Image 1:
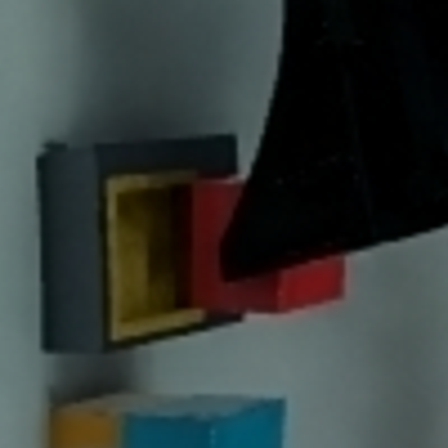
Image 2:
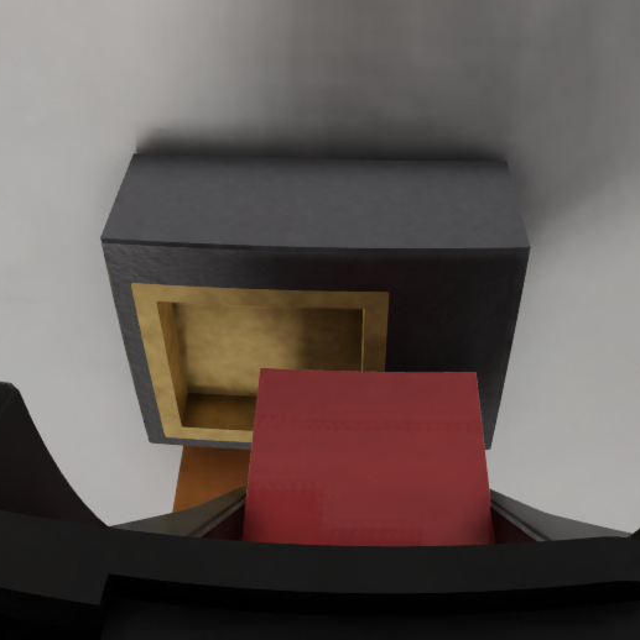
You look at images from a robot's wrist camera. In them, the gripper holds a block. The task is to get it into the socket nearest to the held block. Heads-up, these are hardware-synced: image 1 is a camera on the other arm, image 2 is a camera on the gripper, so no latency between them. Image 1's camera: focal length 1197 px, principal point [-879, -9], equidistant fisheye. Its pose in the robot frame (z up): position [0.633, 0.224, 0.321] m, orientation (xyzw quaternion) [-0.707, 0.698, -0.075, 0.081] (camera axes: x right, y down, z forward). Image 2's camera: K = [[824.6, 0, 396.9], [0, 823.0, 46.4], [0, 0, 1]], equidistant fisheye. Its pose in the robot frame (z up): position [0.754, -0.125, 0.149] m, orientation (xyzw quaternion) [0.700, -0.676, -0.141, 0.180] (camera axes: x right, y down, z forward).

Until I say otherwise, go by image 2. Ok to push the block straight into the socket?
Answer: Not yet. Tilt the block's back end 4° nearer to the camera, pivoting on its leading end. Shift the block 21.3 mm to the left and 1.9 mm further from the camera. Then guide it straight in.
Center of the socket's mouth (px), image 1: [157, 252]
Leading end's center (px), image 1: [226, 240]
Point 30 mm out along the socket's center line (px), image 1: [222, 246]
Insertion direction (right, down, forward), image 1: [0.01, 0.22, 0.98]
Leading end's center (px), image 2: [366, 428]
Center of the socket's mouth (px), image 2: [265, 374]
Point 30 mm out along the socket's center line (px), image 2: [254, 488]
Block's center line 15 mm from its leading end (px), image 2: [366, 492]
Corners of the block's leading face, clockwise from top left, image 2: [260, 367], [476, 370], [455, 476], [273, 473]
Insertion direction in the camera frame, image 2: [-0.04, -0.44, 0.90]
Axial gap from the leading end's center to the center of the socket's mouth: 15.2 mm
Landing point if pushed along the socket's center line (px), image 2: [364, 373]
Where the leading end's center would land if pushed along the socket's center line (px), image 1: [194, 243]
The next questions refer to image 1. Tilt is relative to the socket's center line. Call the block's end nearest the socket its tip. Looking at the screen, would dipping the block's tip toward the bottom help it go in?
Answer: Yes
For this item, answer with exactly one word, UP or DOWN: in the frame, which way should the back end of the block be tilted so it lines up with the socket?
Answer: UP
